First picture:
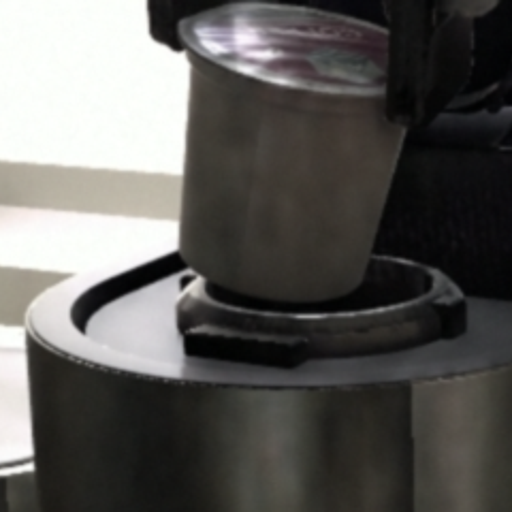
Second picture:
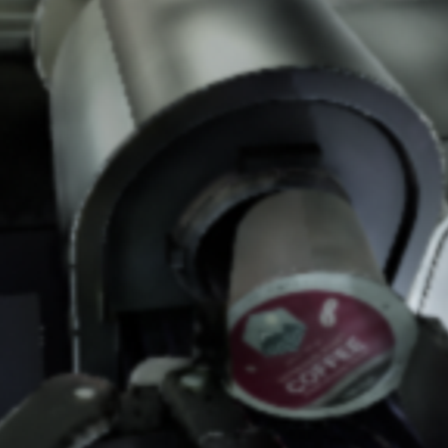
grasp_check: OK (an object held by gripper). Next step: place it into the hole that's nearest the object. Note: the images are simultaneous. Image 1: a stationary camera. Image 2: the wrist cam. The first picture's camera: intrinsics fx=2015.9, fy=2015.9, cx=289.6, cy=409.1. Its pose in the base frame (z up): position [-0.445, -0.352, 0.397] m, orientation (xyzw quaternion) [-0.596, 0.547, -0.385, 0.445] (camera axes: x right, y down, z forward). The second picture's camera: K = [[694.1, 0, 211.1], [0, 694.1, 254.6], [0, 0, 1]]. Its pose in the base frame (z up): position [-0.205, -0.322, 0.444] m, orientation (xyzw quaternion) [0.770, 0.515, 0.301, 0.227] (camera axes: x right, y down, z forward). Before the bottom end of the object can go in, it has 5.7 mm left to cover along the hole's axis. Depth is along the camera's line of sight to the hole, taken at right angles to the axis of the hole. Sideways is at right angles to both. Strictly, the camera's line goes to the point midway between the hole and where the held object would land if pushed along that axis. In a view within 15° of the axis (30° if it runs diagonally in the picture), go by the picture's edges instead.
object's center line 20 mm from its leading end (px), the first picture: [287, 168]
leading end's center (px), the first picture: [270, 262]
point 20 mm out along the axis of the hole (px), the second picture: [289, 298]
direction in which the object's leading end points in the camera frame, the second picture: [0.02, -0.61, 0.79]
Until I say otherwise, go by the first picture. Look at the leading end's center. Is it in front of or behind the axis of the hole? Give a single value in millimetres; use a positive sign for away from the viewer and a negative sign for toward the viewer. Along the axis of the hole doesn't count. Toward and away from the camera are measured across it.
-4.3
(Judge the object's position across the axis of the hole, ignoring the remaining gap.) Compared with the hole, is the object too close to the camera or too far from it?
Too close
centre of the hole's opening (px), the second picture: [268, 251]
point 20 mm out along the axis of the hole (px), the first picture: [316, 185]
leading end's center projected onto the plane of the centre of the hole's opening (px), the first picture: [271, 289]
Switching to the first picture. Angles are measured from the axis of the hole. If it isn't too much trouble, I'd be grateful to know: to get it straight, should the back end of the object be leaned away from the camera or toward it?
Away
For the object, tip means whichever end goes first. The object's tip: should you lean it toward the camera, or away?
toward
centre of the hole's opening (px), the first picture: [319, 283]
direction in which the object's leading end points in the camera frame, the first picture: [-0.16, 0.87, 0.46]
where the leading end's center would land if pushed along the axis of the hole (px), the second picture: [292, 228]
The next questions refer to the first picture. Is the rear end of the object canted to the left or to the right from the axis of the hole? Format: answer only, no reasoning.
right
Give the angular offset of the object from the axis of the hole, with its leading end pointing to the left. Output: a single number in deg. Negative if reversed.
+11.0
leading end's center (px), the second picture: [298, 241]
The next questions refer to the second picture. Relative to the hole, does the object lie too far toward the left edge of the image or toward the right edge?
It lies too far toward the right edge.
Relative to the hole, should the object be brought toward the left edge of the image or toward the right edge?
It should be brought toward the left edge.
